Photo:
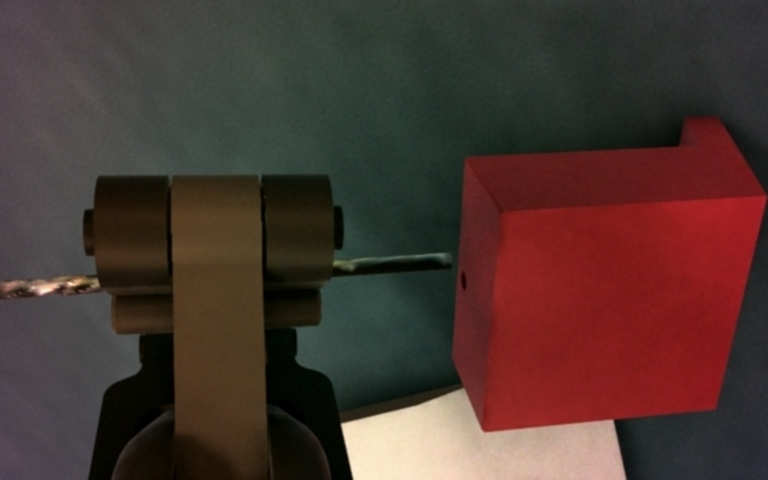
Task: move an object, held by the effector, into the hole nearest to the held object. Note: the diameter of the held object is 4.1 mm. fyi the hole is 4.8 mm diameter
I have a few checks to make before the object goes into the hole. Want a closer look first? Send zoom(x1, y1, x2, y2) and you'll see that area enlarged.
zoom(310, 160, 510, 360)
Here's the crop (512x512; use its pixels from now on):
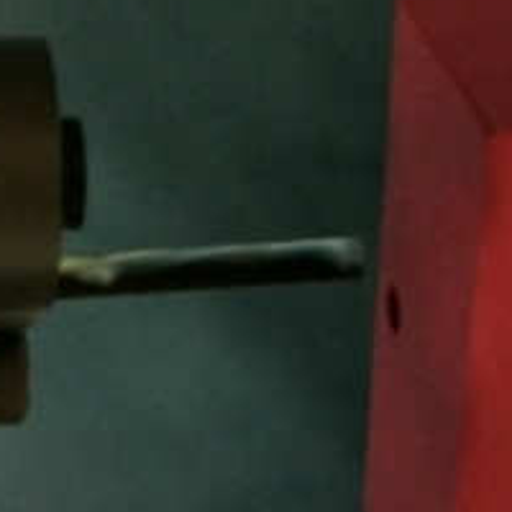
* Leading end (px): [357, 258]
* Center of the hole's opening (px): [393, 309]
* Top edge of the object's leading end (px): [355, 236]
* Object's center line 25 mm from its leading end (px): [96, 275]
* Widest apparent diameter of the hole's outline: 51 px
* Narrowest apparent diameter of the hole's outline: 12 px
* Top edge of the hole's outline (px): [391, 284]
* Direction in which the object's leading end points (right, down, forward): [0.97, -0.06, 0.25]
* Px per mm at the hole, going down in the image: 10.5
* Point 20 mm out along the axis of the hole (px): [186, 324]
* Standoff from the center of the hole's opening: 3.8 mm
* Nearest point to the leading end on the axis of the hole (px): [354, 312]
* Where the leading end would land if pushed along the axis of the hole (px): [396, 256]
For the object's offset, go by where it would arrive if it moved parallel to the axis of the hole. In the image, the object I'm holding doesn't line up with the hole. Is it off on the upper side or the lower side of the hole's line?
upper
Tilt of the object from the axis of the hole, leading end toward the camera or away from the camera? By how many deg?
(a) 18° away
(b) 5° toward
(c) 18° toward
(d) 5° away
d
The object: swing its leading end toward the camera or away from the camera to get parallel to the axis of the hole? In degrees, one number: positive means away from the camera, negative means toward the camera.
-5
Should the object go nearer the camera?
No
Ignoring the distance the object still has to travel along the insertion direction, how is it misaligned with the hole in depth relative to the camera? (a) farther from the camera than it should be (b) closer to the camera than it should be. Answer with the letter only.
b
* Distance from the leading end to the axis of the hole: 5.7 mm
